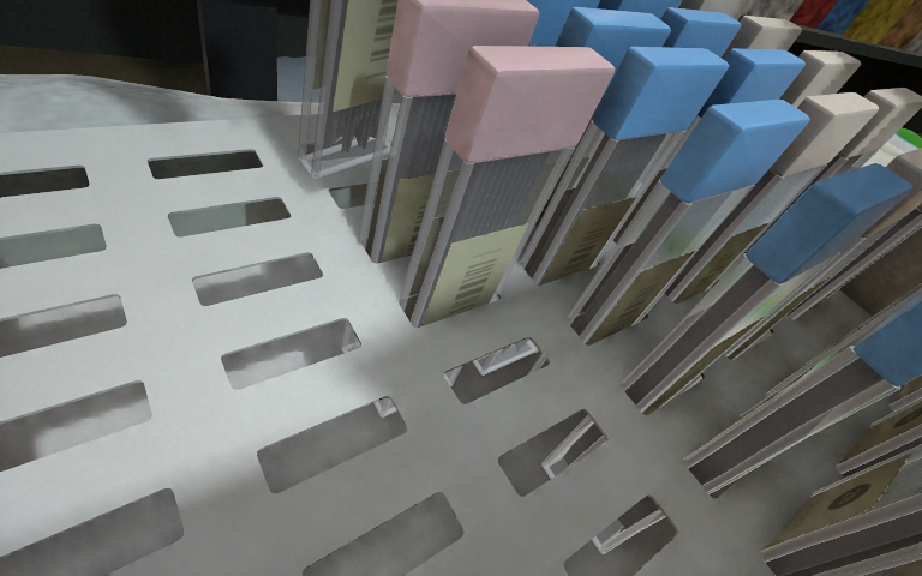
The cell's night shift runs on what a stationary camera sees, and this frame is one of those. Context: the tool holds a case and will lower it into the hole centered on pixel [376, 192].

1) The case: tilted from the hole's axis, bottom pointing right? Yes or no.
No

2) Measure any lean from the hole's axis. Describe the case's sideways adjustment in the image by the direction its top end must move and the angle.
Left, 3°

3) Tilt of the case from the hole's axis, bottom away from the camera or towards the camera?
Away

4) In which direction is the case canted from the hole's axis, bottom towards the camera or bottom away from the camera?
Away

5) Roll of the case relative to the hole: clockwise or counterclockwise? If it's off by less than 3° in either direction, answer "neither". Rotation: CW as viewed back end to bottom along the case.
Counterclockwise

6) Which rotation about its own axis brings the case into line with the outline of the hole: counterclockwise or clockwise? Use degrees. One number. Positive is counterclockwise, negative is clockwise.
-12

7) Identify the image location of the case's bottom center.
(349, 156)

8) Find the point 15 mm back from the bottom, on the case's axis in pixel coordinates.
(362, 87)

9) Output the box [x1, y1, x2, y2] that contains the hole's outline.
[329, 177, 420, 208]

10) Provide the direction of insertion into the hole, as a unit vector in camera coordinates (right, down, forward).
[-0.27, 0.64, 0.72]

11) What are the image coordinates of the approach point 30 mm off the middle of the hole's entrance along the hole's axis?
(406, 31)

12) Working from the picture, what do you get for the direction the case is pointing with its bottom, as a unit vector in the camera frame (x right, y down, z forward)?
[-0.33, 0.50, 0.80]

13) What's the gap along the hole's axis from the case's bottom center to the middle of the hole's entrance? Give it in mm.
6.1 mm

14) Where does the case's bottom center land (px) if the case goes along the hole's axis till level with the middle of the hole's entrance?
(345, 183)
